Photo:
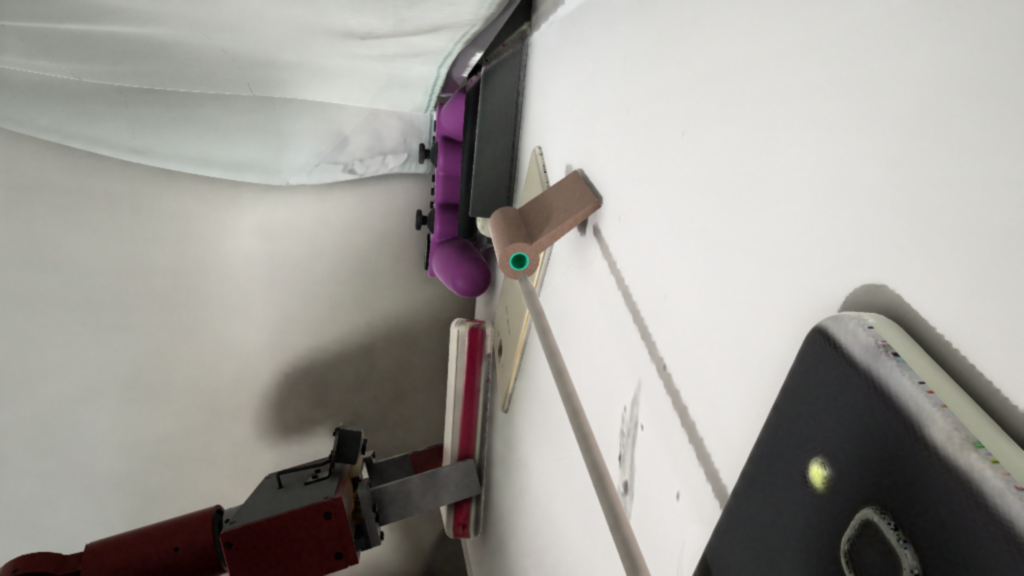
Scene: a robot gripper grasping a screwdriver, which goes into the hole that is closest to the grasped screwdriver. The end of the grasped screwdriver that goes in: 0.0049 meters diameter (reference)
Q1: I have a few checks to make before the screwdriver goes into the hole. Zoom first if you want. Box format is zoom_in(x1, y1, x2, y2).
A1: zoom_in(450, 220, 550, 320)
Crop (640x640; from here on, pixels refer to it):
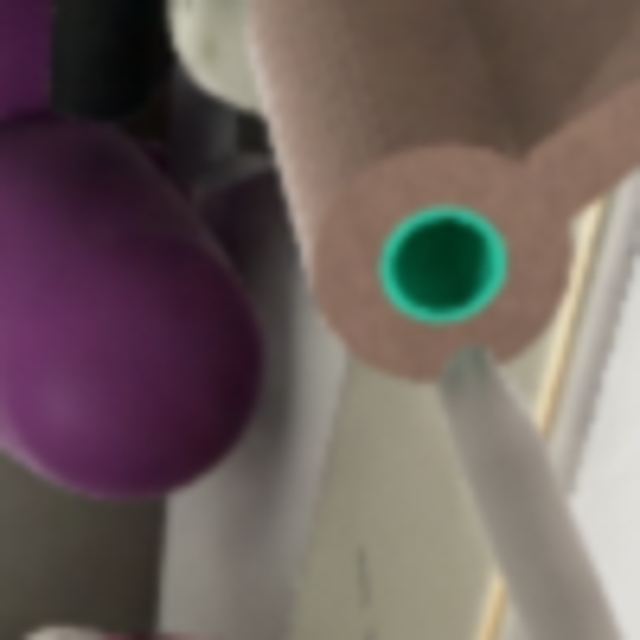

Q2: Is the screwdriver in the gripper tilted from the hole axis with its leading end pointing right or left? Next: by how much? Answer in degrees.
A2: 2° left

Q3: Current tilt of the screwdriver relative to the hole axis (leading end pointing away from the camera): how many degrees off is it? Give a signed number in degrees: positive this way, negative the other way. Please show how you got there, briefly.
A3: If it were straight, the screwdriver would be seen about 27° from end-on
It's seen about 32° from end-on
Its rear end leans 32 - 27 = 5° away from the camera, so its leading end points towards the camera
Answer: -5

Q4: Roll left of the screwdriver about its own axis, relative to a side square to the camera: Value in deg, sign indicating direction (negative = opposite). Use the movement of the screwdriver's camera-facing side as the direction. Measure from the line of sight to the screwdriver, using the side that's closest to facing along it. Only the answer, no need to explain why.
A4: 17

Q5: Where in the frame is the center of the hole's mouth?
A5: [443, 265]

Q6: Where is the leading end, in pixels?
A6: [462, 350]

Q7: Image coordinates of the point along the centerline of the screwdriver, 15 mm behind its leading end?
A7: [514, 486]

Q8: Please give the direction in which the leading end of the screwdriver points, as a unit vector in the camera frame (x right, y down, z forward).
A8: [-0.18, -0.51, 0.84]

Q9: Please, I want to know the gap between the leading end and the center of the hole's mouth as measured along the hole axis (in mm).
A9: 12.3

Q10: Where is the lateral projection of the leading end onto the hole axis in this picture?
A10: [472, 355]

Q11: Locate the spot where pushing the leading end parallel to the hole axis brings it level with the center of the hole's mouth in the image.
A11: [432, 259]
